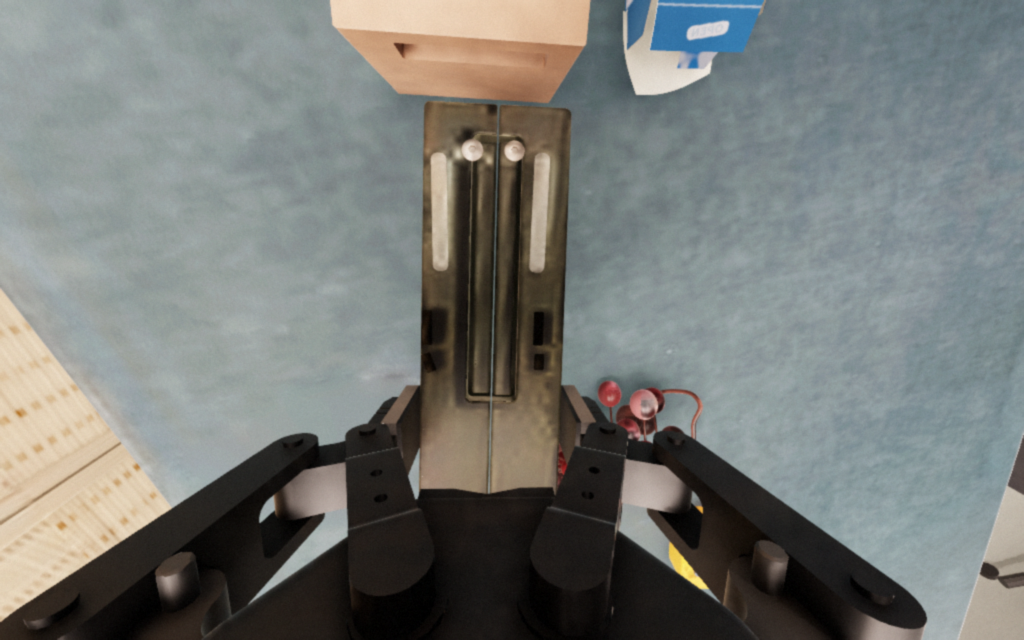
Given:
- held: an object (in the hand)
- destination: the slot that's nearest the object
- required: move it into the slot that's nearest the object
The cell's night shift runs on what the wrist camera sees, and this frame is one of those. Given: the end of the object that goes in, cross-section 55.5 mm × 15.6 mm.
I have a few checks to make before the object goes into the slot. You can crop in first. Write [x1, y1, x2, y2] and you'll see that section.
[170, 0, 760, 590]
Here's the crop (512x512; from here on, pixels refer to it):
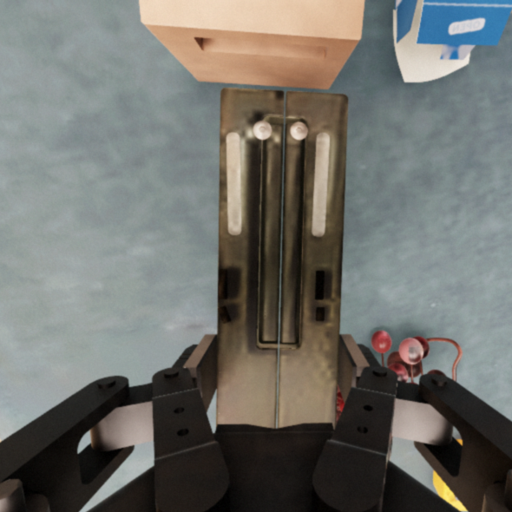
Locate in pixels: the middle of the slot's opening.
(263, 49)
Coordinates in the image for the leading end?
(285, 98)
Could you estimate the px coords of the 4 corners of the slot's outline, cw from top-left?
(193, 37), (329, 46), (324, 59), (202, 51)
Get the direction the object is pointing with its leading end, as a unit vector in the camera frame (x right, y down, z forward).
[0.03, -1.00, -0.06]
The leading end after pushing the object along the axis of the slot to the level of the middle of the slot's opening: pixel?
(286, 48)
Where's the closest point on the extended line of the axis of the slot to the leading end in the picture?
(263, 98)
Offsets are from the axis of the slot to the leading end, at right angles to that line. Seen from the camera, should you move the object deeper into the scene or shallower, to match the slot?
Deeper
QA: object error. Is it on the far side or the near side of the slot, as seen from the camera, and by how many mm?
Near side, 3 mm
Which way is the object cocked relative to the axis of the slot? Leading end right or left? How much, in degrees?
0°
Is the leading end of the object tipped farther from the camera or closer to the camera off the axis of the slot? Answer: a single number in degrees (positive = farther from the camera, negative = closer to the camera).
16
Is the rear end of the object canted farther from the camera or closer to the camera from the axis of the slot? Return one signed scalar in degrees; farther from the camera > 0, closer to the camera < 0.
-16
